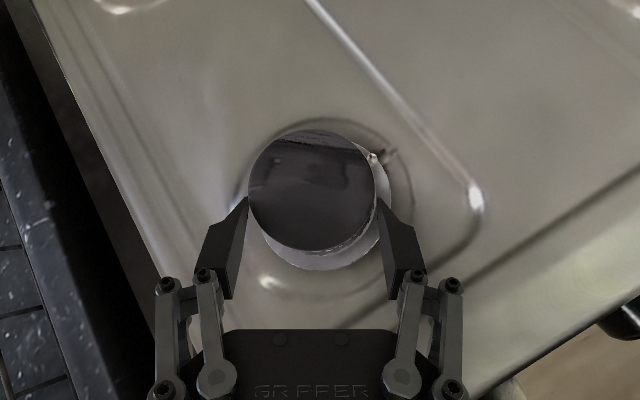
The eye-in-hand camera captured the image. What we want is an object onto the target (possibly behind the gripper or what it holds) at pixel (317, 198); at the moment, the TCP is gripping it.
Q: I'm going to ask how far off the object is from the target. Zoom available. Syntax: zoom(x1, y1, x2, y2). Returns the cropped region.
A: zoom(190, 50, 450, 310)
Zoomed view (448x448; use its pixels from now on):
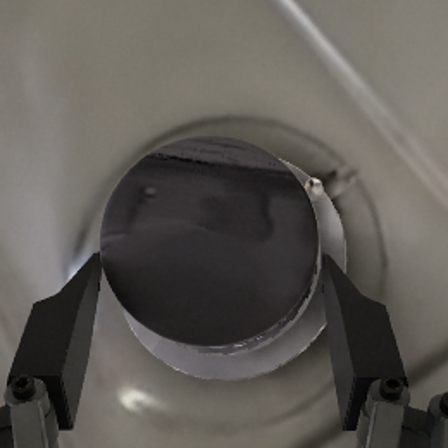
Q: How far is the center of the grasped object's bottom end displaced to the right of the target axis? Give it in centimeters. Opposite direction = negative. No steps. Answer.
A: -0.1
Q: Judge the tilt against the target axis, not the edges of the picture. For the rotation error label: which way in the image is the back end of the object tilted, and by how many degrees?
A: Right, 14.7°
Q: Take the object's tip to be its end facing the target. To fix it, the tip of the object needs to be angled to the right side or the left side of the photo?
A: It needs to be angled to the right side.
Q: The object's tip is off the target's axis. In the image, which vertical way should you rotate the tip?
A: Up
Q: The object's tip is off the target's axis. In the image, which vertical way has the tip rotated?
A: Down
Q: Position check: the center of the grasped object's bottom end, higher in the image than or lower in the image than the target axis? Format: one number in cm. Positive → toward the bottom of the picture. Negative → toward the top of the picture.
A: -0.4
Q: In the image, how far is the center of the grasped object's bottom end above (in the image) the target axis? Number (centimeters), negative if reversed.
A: 0.4
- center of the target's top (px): (220, 256)
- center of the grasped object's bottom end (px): (210, 238)
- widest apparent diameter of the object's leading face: 216 px
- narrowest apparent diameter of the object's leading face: 205 px
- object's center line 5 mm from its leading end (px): (209, 232)
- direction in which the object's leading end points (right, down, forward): [-0.01, 0.32, 0.95]
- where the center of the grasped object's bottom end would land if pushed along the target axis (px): (218, 245)
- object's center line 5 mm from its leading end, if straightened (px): (205, 234)
